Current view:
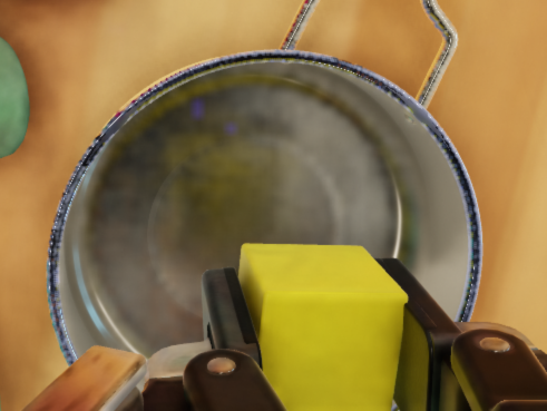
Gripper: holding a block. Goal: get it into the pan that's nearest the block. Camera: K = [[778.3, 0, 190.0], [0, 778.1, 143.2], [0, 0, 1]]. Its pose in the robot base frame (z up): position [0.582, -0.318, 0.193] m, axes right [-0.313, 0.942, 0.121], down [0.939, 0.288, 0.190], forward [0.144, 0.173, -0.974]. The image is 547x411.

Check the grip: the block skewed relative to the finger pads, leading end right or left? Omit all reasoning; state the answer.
left
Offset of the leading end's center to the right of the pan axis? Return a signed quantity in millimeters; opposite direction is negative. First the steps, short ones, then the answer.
Leading end at [295, 305], pan at [271, 273]
Gap along the axis ≈ 4.0 mm
Pushed straight in, it lands at [290, 298]
Its miss has a component of 19.4 px right
Scale that way ≈ 4.39 px/mm
Offset = 19.4 / 4.39 = 4.4 mm
So: 4.4
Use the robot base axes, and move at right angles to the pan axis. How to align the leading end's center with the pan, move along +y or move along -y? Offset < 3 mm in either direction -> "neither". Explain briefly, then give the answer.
Move right ≈ -4.4 mm, along [-0.32, 0.95, 0.00]
Move toward the bottom of the picture ≈ -6.2 mm, along [0.95, 0.32, 0.00]
y: -4.4 × 0.95 + -6.2 × 0.32 = -6.2 mm
So: -y
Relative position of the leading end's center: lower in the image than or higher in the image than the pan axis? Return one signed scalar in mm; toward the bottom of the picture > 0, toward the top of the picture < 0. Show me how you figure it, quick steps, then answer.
Leading end at [295, 305], pan at [271, 273]
Gap along the axis ≈ 4.0 mm
Pushed straight in, it lands at [290, 298]
Its miss has a component of 26.2 px toward the bottom of the picture
Scale that way ≈ 4.24 px/mm
Offset = 26.2 / 4.24 = 6.2 mm
So: 6.2
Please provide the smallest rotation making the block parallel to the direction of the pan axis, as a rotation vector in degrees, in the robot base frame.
[0, 1, 0]
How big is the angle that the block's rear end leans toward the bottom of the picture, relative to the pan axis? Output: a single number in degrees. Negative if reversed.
-1
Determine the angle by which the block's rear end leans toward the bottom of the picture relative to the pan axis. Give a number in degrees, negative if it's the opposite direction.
-1
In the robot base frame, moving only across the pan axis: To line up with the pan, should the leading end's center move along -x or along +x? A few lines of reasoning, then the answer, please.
Move right ≈ -4.4 mm, along [-0.32, 0.95, 0.00]
Move toward the bottom of the picture ≈ -6.2 mm, along [0.95, 0.32, 0.00]
x: -4.4 × -0.32 + -6.2 × 0.95 = -4.5 mm
So: -x
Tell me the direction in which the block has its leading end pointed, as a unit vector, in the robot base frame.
[0.01, 0.00, -1.00]
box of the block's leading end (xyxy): [227, 239, 362, 368]
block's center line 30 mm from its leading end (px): [338, 368]
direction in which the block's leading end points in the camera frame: [-0.13, -0.18, 0.98]
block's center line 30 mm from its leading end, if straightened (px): [336, 370]
